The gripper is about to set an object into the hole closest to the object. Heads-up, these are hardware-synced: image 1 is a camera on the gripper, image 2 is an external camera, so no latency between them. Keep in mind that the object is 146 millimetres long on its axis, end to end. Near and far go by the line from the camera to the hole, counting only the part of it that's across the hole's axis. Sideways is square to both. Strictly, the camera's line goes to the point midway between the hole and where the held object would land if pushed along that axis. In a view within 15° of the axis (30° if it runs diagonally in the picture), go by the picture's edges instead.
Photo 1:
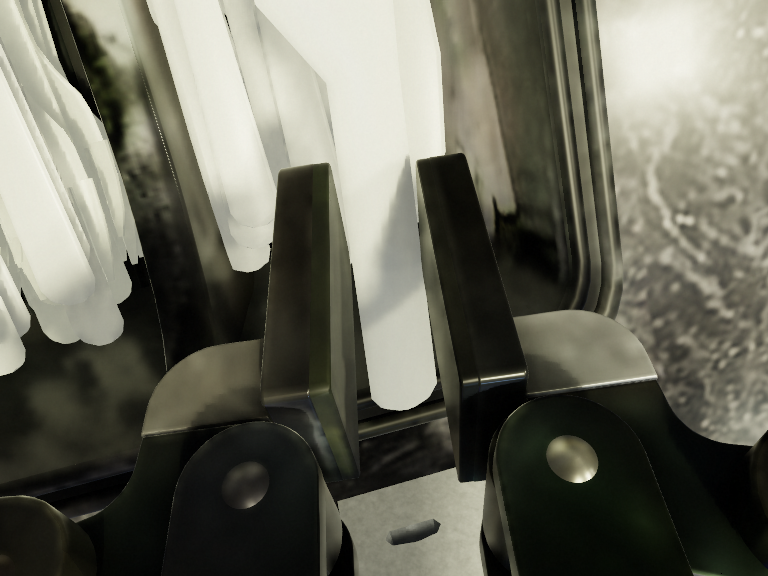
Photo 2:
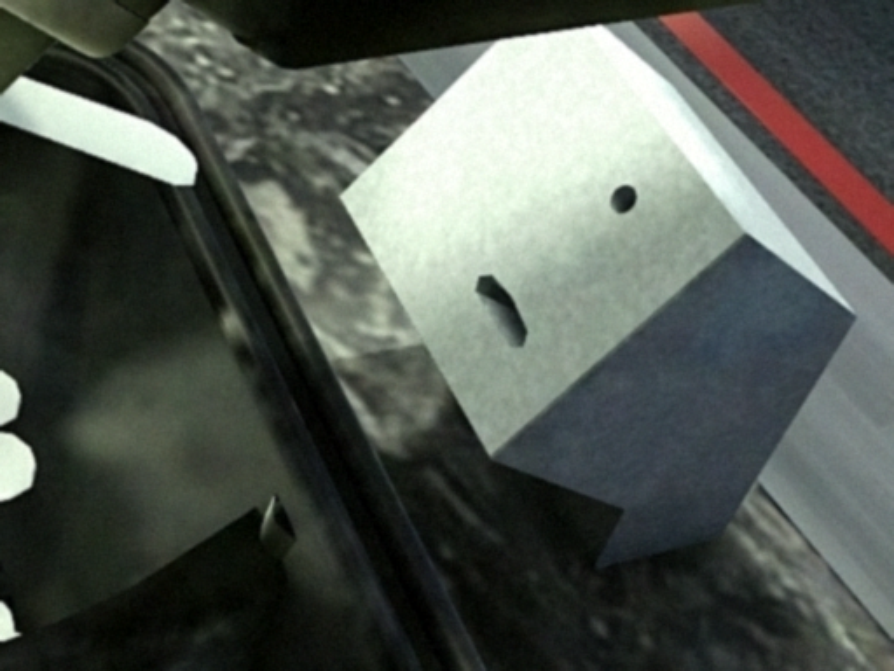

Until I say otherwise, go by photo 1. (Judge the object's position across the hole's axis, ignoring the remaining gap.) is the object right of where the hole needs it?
yes

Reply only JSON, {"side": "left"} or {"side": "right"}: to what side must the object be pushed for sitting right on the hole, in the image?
{"side": "left"}

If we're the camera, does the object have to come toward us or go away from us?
toward us

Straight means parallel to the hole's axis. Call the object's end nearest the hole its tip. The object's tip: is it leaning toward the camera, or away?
toward

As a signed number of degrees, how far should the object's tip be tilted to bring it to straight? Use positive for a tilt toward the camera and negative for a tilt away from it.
-8°

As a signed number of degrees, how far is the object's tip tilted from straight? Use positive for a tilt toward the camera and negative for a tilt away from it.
+8°
